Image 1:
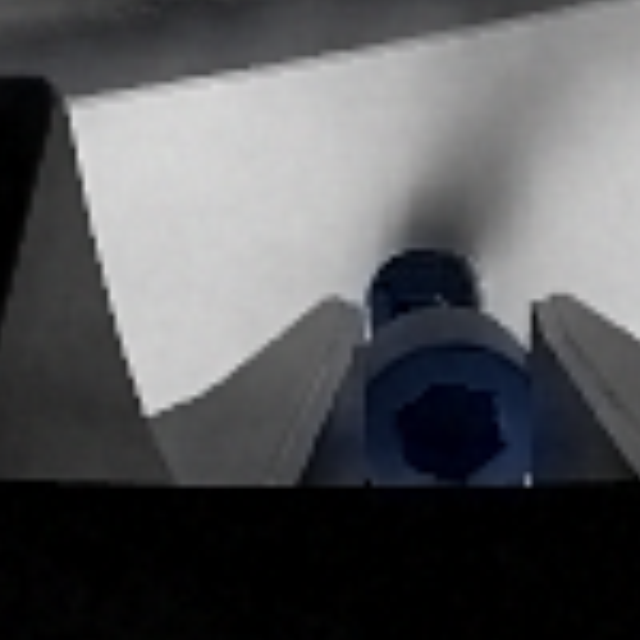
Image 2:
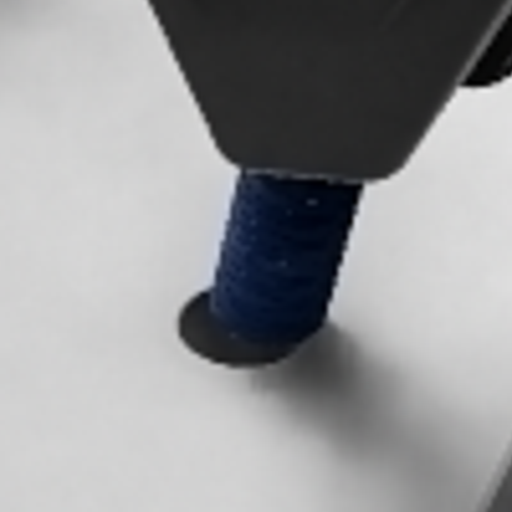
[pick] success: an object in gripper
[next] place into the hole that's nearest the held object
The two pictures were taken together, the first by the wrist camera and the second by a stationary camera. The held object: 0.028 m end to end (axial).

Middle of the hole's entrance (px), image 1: [427, 300]
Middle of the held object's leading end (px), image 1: [419, 296]
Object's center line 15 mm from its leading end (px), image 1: [435, 363]
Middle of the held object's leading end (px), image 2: [268, 307]
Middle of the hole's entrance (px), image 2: [244, 322]
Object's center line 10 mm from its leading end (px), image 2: [292, 215]
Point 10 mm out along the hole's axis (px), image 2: [242, 220]
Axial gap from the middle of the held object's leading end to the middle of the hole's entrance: 2 mm
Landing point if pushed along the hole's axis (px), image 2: [268, 325]
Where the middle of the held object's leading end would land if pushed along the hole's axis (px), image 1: [417, 284]

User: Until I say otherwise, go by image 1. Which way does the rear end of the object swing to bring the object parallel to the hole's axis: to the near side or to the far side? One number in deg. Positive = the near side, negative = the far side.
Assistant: -11.5

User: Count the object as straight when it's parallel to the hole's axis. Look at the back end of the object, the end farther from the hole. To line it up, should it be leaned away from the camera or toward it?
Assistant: Away

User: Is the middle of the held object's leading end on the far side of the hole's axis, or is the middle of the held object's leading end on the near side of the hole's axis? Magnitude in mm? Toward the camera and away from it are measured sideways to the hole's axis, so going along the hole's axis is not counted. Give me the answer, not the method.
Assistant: 2 mm to the near side

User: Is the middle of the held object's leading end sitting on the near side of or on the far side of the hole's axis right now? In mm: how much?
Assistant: 2 mm to the near side
